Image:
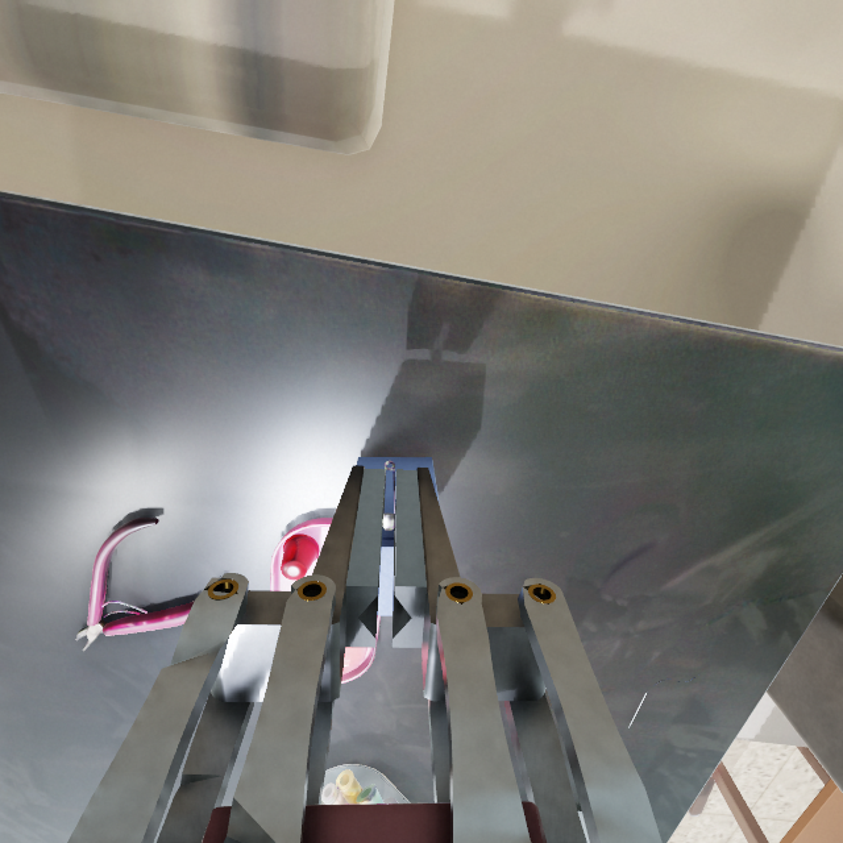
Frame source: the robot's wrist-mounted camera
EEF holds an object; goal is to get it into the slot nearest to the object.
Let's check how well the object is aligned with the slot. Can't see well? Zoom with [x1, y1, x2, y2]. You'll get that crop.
[340, 430, 480, 570]
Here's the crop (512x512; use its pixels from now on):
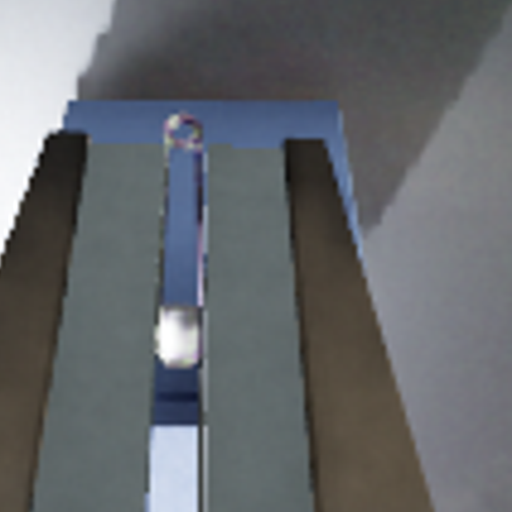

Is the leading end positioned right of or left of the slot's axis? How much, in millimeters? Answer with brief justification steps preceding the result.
Leading end at (179, 367), slot at (181, 396)
Gap along the axis ≈ 2.5 mm
Pushed straight in, it lands at (179, 387)
Its miss has a component of 2.7 px left
Scale that way ≈ 9.56 px/mm
Offset = 2.7 / 9.56 = 0.3 mm
=> 0.3 mm left

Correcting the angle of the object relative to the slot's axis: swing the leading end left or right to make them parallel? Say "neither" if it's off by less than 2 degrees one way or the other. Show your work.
Leading end at (179, 367)
20 mm back along its center line: (181, 199)
If it were straight, that would be at (180, 202)
The difference has a component of 1.2 px right
At about 9.99 px/mm, that's 1.2 / 9.99 = 0.1 mm
Its rear end leans asin(0.1 / 20) = 0° that way
=> neither

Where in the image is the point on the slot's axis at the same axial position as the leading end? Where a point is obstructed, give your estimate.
(181, 376)

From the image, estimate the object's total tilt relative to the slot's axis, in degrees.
2
